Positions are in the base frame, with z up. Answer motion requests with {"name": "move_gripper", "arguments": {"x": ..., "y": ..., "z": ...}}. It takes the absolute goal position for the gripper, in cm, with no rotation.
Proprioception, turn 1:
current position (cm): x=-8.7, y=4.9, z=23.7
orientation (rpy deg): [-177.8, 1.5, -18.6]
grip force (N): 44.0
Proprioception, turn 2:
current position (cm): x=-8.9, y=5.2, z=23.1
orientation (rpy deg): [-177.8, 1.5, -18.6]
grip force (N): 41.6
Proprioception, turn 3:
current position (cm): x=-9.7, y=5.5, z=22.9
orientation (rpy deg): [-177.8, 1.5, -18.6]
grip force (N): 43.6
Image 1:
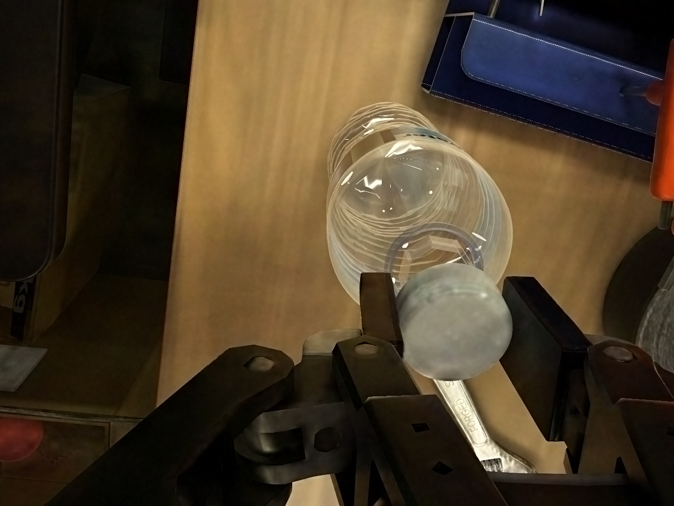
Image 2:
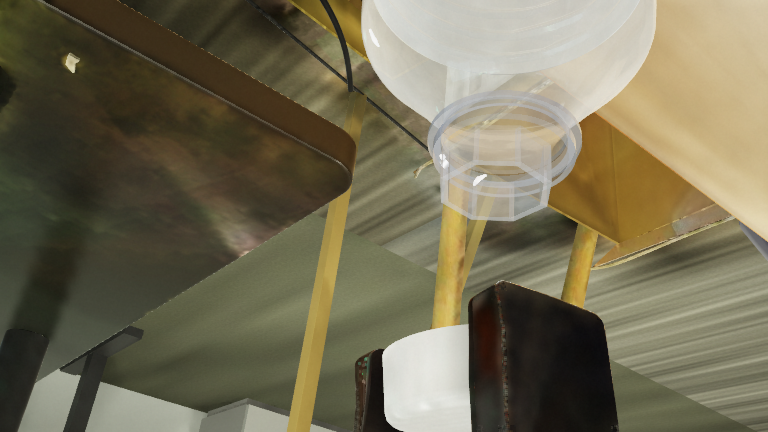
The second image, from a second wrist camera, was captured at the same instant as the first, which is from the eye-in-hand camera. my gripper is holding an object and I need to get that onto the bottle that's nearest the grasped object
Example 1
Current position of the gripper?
x=-9.7, y=5.5, z=22.9
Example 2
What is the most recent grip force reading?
43.6 N
